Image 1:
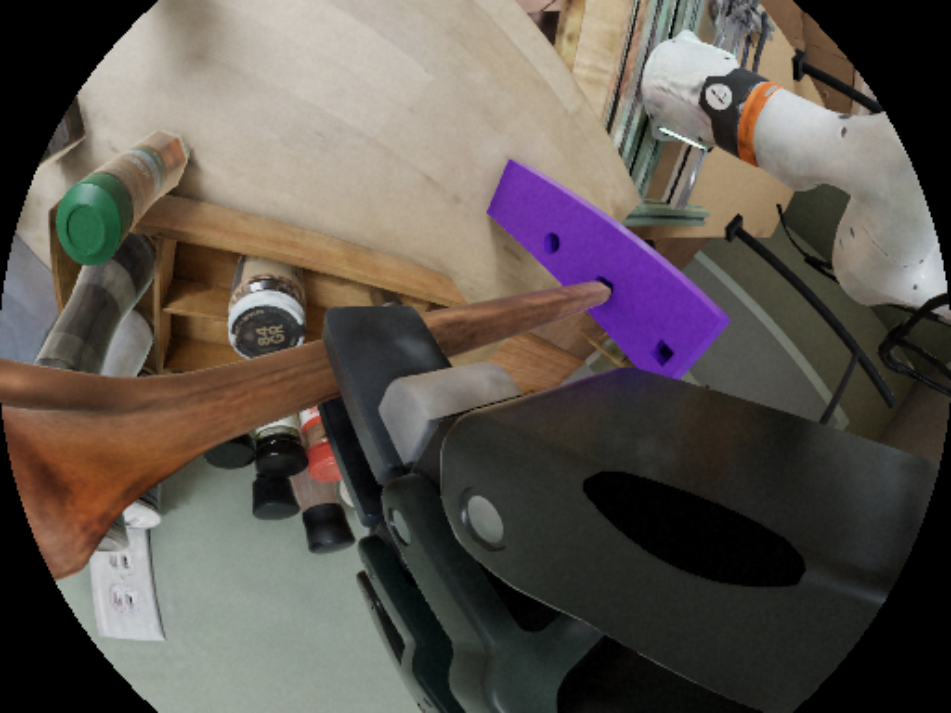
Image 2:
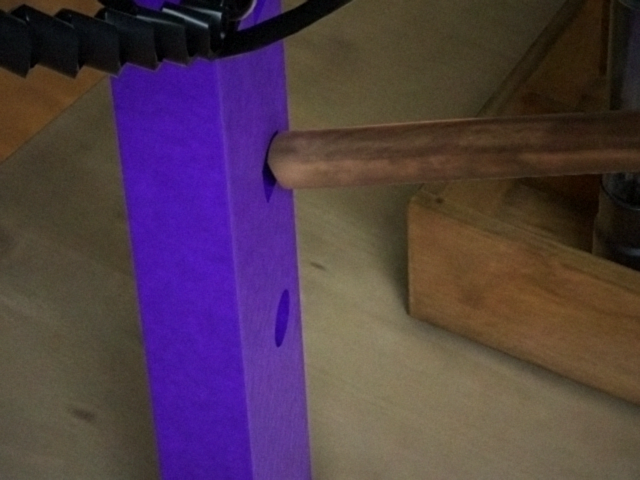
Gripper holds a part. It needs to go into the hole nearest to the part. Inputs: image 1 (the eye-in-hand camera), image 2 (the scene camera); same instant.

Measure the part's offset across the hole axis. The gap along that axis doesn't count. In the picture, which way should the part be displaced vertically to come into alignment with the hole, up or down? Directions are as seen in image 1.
Up

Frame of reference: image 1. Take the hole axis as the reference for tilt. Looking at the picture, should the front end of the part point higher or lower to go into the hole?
lower

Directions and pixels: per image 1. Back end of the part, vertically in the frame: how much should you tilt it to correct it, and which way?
5°, up

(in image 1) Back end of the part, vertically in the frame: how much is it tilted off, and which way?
5°, down

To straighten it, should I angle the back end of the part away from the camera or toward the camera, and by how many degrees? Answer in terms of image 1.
Away from the camera, 17 degrees
